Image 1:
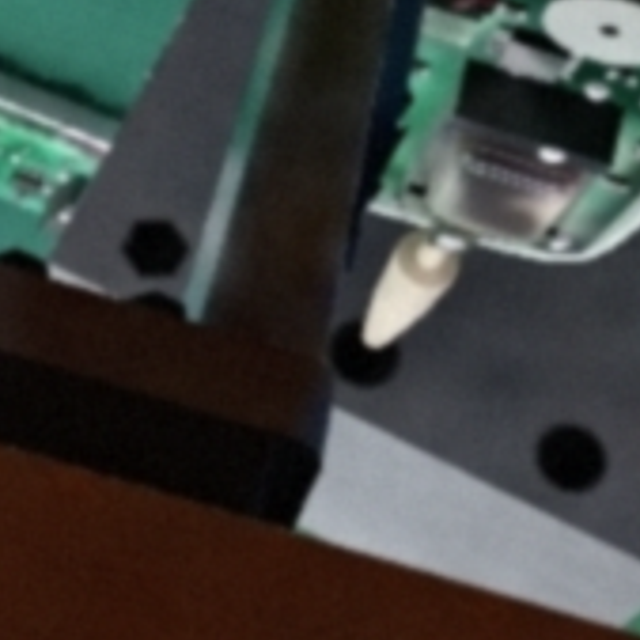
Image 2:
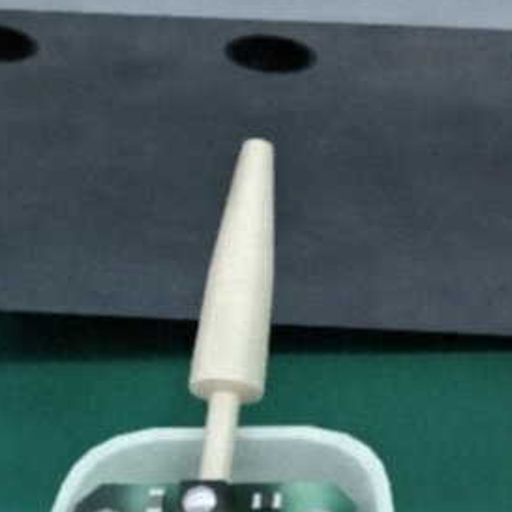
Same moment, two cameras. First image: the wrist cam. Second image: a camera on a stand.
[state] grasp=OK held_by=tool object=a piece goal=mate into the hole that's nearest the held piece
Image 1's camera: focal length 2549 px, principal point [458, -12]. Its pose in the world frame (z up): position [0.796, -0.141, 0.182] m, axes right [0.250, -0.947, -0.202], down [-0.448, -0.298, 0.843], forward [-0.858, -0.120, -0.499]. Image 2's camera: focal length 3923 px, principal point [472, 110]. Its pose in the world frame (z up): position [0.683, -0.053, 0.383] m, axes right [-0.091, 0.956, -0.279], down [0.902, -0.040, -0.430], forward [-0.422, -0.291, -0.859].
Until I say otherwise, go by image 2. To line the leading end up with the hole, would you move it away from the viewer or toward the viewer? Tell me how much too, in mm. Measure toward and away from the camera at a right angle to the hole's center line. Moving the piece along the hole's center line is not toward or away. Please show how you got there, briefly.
Image 2: leading end at [258, 145], hole at [270, 54]
Image 1: leading end at [374, 336], hole at [363, 353]
Let g be the gap along the axis, d the offset away from image 2's camera, and s the offset to the right in image 2
s ≈ -0.1 mm
In image 2 it looks 8.5 mm out along the axis: 0.9 g + 0.43 d = 8.5
In image 1 it looks 2.2 mm out along the axis: 0.39 g + 0.92 d + 0.05 s = 2.2
Solving: g = 10.4 mm, d = -2.0 mm
=> 2.0 mm away
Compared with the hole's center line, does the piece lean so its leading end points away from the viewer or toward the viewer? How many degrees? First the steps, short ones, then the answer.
If it were straight, the piece would be seen about 66° from end-on
It's seen about 66° from end-on
Its rear end leans 66 - 66 = 0°
=> 0 degrees
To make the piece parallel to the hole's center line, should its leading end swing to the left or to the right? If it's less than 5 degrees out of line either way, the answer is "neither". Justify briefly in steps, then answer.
Leading end at [258, 145]
30 mm back along its center line: [218, 449]
If it were straight, that would be at [219, 449]
The difference has a component of 1.6 px to the left
At about 11.21 px/mm, that's 1.6 / 11.21 = 0.1 mm
Its rear end leans asin(0.1 / 30) = 0° that way
=> neither
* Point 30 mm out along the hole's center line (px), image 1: [426, 260]
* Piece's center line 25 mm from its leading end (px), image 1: [429, 256]
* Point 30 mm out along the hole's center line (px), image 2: [233, 350]
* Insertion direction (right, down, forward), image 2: [0.09, -0.90, 0.42]
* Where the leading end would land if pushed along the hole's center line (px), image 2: [270, 45]
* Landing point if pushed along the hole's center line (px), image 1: [354, 366]
